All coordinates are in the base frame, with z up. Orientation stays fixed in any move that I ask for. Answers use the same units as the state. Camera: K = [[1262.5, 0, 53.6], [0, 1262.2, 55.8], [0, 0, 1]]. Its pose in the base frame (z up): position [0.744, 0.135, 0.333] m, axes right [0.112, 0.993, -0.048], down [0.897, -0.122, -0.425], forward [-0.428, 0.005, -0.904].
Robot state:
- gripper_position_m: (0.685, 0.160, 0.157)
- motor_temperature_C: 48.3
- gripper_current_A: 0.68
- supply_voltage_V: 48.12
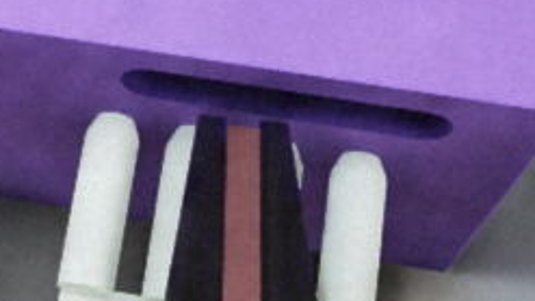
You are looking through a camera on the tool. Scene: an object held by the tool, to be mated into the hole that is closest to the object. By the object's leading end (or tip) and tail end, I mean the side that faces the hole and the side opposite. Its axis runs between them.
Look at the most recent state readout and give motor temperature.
48.3 C
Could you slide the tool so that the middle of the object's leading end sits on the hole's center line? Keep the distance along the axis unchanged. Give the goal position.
(0.687, 0.165, 0.172)
